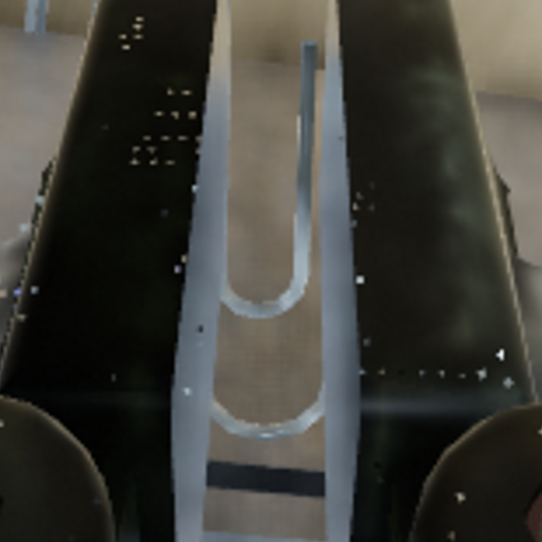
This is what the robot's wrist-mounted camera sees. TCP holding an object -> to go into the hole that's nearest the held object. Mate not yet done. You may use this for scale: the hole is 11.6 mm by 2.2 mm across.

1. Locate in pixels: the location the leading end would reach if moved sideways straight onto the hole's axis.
(261,465)
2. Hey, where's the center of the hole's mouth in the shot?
(257,478)
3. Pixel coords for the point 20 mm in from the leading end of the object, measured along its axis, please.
(271,192)
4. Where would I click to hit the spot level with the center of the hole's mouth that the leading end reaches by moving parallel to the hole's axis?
(261,453)
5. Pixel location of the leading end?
(264,439)
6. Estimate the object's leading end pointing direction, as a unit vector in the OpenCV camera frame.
[-0.03, 0.96, 0.28]
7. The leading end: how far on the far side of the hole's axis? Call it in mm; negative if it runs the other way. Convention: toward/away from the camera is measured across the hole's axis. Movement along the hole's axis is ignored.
2
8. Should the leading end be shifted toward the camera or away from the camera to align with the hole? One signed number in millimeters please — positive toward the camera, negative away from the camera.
2
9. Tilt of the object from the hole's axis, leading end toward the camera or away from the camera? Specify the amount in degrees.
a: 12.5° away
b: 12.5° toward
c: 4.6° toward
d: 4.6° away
b
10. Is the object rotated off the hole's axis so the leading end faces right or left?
Right
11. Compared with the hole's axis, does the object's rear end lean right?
No
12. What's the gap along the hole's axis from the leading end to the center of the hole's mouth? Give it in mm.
1 mm
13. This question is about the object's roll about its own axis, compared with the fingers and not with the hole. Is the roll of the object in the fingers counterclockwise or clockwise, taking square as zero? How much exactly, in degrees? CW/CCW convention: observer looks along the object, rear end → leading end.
1.5° counterclockwise
